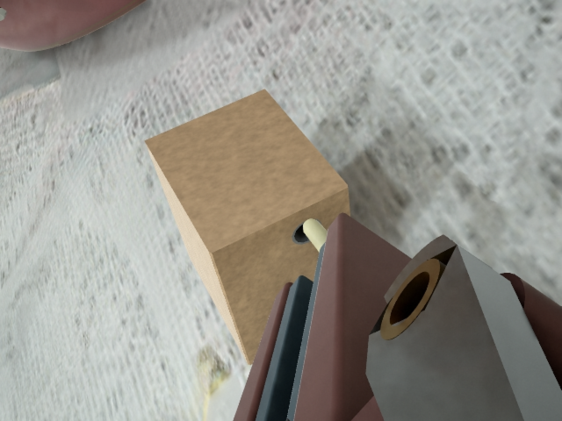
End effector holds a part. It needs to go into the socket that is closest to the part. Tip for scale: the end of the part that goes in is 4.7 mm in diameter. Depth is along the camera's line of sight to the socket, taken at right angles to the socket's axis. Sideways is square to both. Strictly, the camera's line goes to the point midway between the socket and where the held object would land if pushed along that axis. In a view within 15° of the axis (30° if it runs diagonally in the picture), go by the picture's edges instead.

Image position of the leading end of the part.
(307, 223)

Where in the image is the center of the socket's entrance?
(306, 231)

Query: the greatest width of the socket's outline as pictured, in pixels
29

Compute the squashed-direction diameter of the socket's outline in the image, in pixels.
17

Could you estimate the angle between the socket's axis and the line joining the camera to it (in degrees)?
54

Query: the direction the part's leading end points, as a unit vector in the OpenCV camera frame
[-0.53, -0.64, 0.55]

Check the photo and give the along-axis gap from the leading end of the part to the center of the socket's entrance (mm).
3.8

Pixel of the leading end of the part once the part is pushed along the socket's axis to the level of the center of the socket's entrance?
(298, 210)

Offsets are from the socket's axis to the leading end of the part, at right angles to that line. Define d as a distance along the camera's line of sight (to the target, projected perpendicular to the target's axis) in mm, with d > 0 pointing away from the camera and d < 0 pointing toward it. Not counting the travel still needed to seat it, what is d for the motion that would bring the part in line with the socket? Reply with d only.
7.2

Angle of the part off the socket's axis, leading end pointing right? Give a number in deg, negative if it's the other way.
-3
